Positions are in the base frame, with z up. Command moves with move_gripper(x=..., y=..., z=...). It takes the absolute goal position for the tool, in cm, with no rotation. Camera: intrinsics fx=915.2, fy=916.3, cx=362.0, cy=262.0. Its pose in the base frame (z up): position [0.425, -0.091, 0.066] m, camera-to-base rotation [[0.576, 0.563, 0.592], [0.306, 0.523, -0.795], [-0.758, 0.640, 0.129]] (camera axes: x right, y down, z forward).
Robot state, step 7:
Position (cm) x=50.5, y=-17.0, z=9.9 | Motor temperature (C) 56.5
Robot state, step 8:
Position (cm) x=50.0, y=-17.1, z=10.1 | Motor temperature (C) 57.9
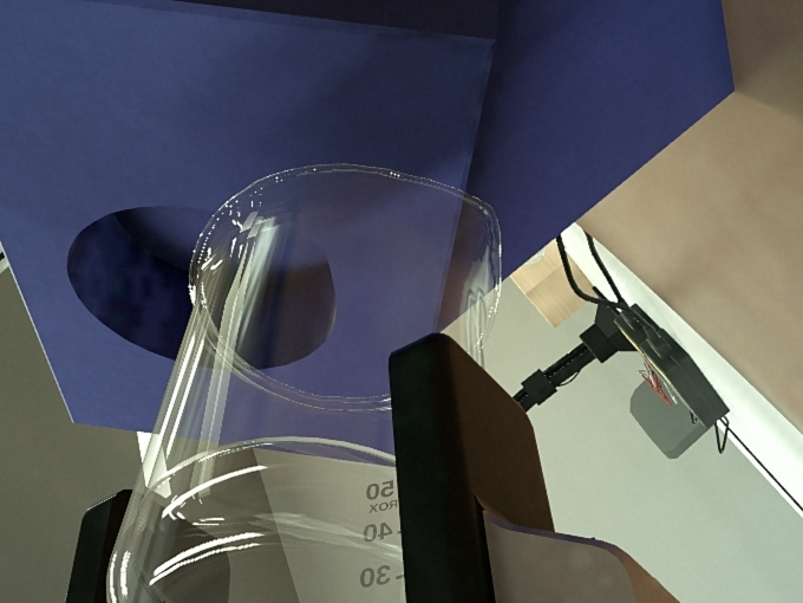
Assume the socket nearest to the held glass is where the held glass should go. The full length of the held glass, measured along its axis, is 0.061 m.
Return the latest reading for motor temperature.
57.9 C
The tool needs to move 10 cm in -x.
move_gripper(x=40.0, y=-17.1, z=10.1)
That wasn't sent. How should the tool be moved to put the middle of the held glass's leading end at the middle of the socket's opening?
move_gripper(x=49.8, y=-19.5, z=12.5)
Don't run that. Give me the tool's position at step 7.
x=50.5, y=-17.0, z=9.9
